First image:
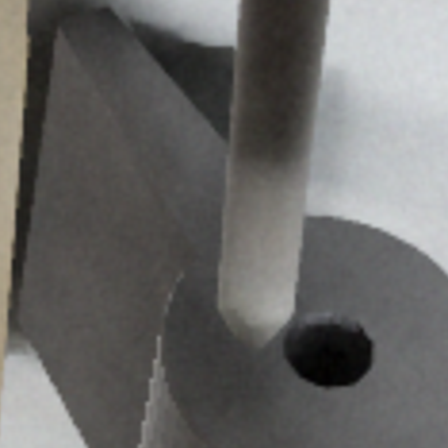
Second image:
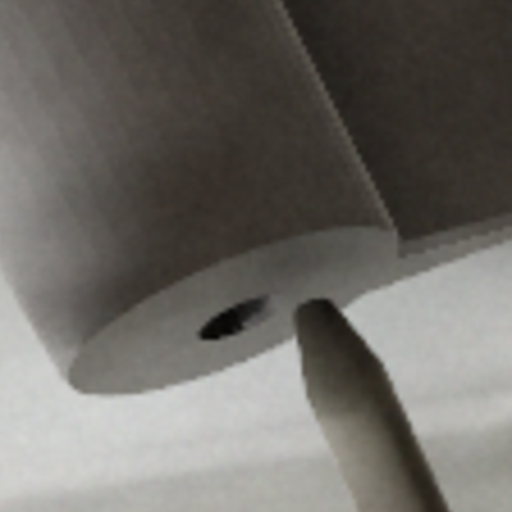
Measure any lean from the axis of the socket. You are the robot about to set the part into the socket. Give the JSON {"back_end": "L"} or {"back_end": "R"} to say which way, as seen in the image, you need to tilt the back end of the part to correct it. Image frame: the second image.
{"back_end": "R"}
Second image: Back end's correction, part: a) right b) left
a
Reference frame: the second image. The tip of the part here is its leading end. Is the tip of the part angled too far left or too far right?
Too far right
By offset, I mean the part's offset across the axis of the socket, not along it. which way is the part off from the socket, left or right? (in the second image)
right
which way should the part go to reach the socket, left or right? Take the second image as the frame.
left
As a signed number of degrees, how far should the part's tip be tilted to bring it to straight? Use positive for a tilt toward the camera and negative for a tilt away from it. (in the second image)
+15°
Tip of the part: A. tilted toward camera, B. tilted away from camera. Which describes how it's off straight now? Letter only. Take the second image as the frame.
B
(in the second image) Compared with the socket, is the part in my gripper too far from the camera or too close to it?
It's too close to the camera.
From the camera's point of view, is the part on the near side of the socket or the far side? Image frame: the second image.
The near side.
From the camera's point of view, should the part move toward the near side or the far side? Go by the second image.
Toward the far side.
